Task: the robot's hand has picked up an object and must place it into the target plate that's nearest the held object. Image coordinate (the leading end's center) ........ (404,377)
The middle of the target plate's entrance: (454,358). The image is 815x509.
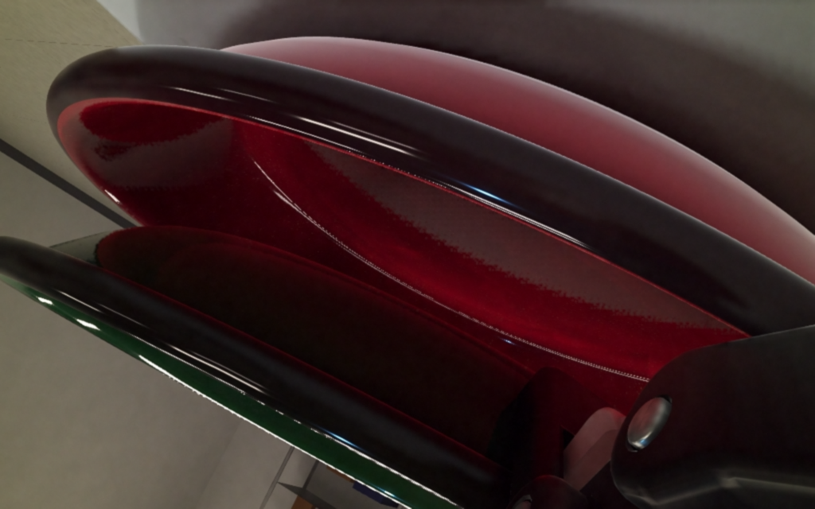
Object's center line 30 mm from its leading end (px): (359,468)
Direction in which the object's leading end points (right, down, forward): [0.45, -0.83, 0.34]
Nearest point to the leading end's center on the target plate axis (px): (439,390)
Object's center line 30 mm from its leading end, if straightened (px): (361,469)
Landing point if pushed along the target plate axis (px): (418,347)

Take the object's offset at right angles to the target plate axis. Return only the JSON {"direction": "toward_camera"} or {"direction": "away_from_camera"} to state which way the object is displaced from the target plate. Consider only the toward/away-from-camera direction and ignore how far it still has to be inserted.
{"direction": "away_from_camera"}

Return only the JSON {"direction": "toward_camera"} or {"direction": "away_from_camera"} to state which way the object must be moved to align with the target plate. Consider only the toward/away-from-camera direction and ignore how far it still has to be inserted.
{"direction": "toward_camera"}

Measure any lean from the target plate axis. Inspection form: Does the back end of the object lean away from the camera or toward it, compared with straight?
The back end leans 5° toward the camera.

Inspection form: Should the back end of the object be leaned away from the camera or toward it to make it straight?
The back end should be leaned 5° away from the camera.

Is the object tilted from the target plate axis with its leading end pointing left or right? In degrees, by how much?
Right, 1°
